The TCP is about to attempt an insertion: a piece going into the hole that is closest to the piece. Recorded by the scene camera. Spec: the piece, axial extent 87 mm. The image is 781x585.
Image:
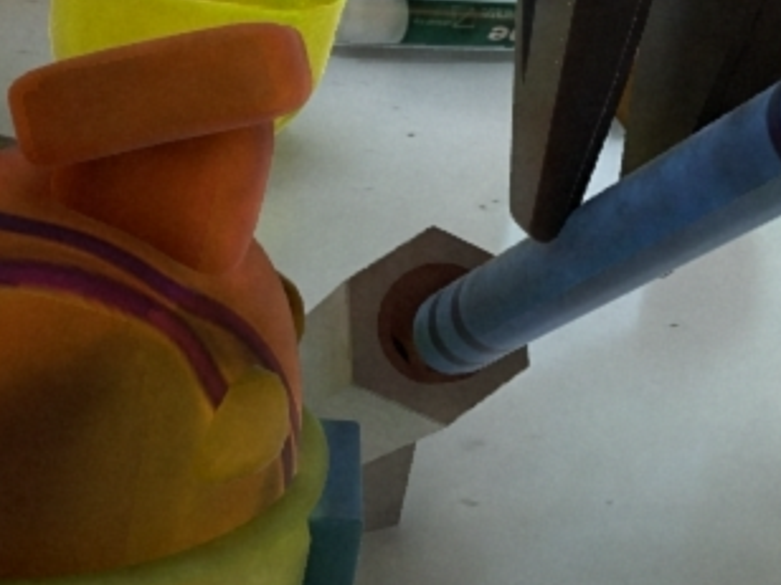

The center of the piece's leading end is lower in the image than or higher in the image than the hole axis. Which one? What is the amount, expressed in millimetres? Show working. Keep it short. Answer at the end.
Leading end at (454, 332), hole at (440, 323)
Gap along the axis ≈ 3.3 mm
Pushed straight in, it lands at (445, 337)
Its miss has a component of 14.1 px toward the bottom of the picture
Scale that way ≈ 9.89 px/mm
Offset = 14.1 / 9.89 = 1.4 mm
Answer: 1.4 mm lower
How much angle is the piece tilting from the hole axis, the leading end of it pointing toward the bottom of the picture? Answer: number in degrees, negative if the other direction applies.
4
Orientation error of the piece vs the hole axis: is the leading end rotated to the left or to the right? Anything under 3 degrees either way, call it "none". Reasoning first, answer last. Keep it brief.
Leading end at (454, 332)
50 mm back along its center line: (715, 186)
If it were straight, that would be at (639, 218)
The difference has a component of 76.4 px to the right
At about 12.43 px/mm, that's 76.4 / 12.43 = 6.1 mm
Its rear end leans asin(6.1 / 50) = 7° that way, so its leading end points to the left
Answer: Left
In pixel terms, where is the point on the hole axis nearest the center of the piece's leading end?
(449, 317)
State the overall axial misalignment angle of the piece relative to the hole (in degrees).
8
